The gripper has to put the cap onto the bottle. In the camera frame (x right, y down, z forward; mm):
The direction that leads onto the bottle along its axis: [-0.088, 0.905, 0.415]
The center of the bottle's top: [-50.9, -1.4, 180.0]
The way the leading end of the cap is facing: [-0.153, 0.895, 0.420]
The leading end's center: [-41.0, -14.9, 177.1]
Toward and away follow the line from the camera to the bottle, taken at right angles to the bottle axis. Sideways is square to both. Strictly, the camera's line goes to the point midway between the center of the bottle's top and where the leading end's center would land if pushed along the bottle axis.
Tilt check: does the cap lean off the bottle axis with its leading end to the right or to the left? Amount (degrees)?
left, 3°
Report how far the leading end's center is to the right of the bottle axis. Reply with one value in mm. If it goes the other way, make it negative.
+9.1
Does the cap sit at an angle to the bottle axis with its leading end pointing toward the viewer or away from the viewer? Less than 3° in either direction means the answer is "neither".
neither
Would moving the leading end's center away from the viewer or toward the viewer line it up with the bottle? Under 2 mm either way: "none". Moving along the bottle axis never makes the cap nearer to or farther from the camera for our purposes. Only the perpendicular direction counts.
none
